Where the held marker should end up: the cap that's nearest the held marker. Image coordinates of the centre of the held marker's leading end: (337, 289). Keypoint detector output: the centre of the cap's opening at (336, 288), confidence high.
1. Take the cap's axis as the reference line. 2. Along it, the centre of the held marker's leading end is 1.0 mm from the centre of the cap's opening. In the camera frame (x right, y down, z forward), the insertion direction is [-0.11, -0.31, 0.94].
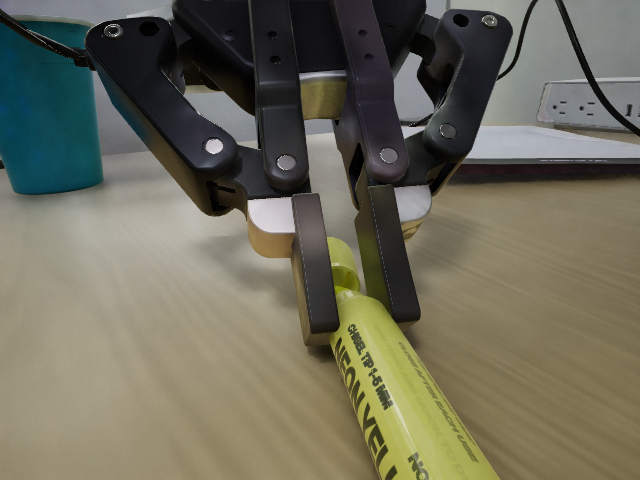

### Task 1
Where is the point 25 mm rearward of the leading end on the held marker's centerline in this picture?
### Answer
(357, 330)
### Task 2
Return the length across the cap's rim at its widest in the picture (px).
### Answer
43
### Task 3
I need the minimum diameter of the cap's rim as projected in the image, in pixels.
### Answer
39
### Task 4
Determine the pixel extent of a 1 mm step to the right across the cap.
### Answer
3.3
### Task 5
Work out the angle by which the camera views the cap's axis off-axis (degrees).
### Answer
26
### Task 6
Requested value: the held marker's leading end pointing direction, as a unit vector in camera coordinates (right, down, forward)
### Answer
[-0.17, -0.32, 0.93]
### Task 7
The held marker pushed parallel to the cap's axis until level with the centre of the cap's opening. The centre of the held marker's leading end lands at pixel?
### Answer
(336, 288)
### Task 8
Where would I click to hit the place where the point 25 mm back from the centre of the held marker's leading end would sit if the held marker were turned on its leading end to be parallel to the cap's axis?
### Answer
(351, 330)
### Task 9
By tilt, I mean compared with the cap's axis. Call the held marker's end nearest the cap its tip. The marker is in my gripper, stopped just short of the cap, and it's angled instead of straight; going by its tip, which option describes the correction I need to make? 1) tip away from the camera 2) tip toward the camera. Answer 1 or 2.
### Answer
1
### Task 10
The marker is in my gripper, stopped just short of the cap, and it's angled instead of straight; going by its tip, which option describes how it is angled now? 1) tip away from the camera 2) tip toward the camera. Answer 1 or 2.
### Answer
2
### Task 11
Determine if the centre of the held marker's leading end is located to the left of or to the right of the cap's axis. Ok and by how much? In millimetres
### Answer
0 mm
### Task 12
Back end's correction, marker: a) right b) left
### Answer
b
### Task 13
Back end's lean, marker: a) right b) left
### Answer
a
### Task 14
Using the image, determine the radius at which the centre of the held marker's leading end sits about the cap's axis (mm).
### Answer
0
